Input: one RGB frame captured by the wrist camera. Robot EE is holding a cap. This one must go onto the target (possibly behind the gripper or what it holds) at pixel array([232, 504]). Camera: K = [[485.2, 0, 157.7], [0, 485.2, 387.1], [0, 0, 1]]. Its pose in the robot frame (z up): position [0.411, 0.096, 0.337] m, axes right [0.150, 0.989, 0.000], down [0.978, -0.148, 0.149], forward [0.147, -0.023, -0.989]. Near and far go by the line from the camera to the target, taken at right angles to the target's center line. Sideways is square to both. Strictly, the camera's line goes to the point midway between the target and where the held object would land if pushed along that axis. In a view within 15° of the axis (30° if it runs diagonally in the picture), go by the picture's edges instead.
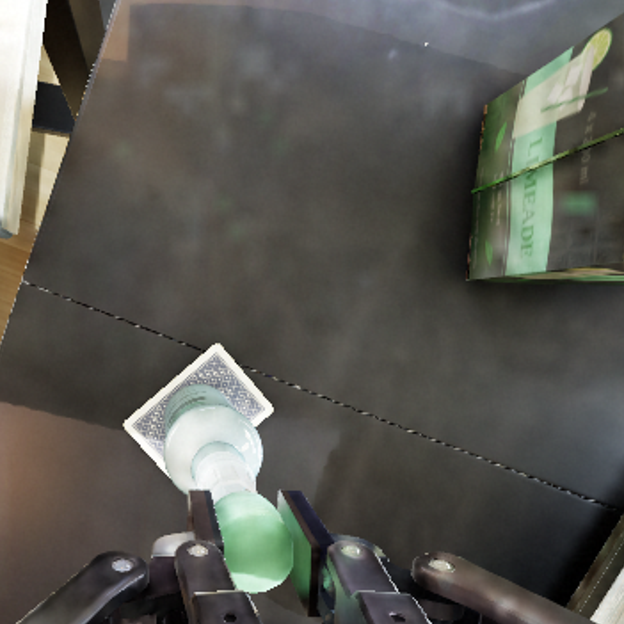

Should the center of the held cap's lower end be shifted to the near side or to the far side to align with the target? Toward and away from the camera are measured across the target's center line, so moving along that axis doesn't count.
near side
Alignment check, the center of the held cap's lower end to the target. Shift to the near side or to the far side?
near side
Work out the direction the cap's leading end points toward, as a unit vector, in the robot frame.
[0.05, -0.01, -1.00]
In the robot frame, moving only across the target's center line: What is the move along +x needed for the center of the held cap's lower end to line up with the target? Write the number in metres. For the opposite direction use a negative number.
-0.0019
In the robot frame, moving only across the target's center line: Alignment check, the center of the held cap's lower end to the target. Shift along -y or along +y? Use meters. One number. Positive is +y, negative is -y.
-0.0008
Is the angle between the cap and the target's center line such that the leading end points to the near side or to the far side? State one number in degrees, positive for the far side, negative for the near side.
+3
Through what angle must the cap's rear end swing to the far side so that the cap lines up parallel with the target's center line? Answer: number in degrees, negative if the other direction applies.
+3
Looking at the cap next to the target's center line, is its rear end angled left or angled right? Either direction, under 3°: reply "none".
none
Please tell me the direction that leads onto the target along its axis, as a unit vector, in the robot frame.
[0.00, 0.00, -1.00]
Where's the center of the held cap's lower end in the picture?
[241, 525]
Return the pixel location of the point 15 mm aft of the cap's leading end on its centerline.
[250, 544]
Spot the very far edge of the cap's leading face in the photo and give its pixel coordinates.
[254, 558]
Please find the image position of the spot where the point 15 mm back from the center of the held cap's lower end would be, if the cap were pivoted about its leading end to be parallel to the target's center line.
[249, 546]
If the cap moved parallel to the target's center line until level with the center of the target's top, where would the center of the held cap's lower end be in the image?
[235, 509]
